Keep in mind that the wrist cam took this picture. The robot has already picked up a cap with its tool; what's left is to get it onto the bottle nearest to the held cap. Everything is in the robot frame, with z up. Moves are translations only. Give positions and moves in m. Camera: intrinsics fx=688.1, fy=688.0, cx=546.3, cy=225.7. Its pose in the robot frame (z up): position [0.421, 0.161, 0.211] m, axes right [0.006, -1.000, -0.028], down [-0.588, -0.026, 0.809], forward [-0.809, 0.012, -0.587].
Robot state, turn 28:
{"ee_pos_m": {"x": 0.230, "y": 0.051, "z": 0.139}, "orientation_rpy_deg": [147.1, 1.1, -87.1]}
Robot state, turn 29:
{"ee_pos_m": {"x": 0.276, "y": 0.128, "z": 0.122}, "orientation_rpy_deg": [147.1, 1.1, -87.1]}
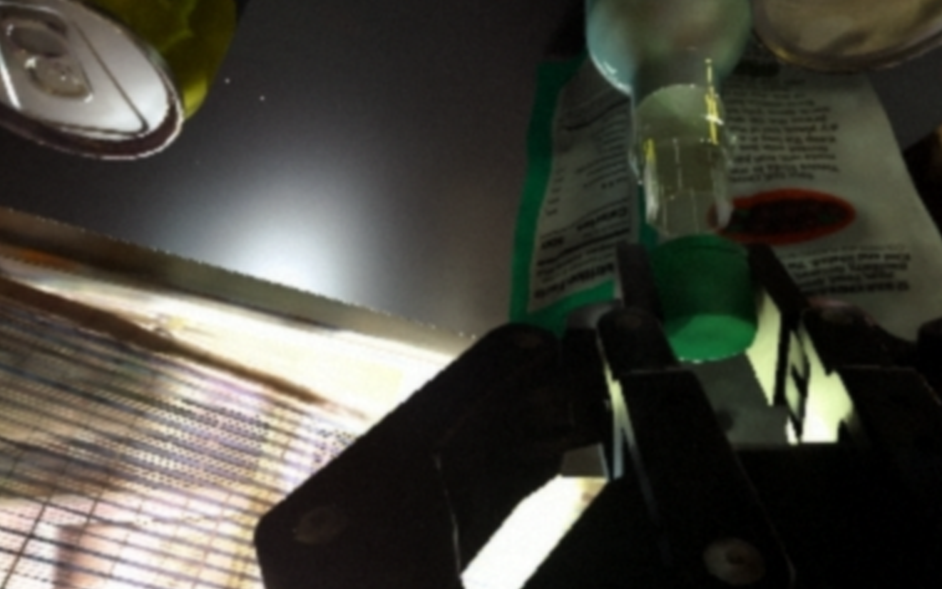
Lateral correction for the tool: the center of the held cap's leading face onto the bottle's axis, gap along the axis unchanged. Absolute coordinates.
{"x": 0.283, "y": 0.130, "z": 0.122}
